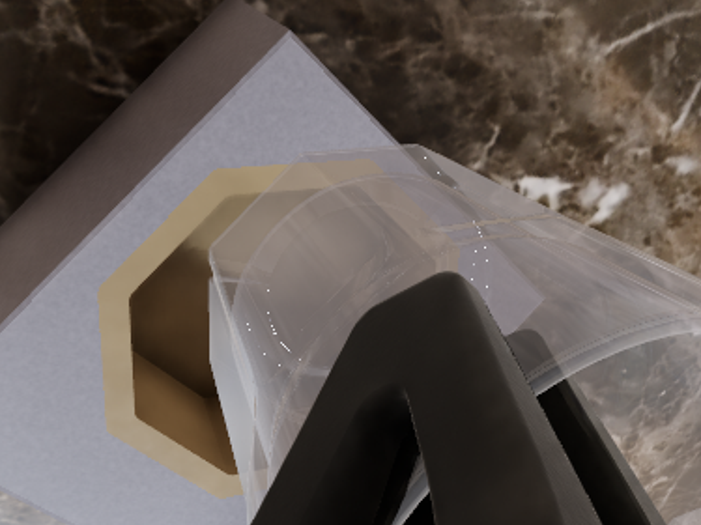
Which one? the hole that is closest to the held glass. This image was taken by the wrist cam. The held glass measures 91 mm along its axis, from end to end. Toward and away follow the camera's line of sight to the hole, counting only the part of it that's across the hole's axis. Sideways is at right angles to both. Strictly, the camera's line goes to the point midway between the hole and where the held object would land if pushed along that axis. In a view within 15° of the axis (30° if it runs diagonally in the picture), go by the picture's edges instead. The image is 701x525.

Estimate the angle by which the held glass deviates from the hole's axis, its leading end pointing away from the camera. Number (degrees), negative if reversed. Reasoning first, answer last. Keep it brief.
Leading end at (351, 281)
10 mm back along its center line: (369, 303)
If it were straight, that would be at (367, 302)
The difference has a component of 2.3 px away from the camera
At about 4.03 px/mm, that's 2.3 / 4.03 = 0.6 mm
Its rear end leans asin(0.6 / 10) = 3° that way, so its leading end points towards the camera
So: -3

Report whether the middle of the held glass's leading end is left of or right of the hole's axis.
Right

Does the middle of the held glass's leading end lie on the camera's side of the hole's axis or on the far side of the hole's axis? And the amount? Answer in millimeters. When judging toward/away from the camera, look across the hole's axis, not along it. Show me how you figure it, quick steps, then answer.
Leading end at (351, 281), hole at (292, 334)
Gap along the axis ≈ 5.0 mm
Pushed straight in, it lands at (343, 272)
Its miss has a component of 22.7 px towards the camera
Scale that way ≈ 3.82 px/mm
Offset = 22.7 / 3.82 = 5.9 mm
So: Camera's side, 5.9 mm

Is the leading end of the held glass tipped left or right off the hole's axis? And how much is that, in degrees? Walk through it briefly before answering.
Leading end at (351, 281)
10 mm back along its center line: (369, 303)
If it were straight, that would be at (367, 302)
The difference has a component of 0.8 px right
At about 4.86 px/mm, that's 0.8 / 4.86 = 0.2 mm
Its rear end leans asin(0.2 / 10) = 1° that way, so its leading end points left
So: Left, 1°

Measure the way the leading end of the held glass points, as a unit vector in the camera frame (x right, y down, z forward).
[-0.42, -0.36, 0.83]

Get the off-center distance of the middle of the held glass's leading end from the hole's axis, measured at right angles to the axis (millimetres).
18.0 mm
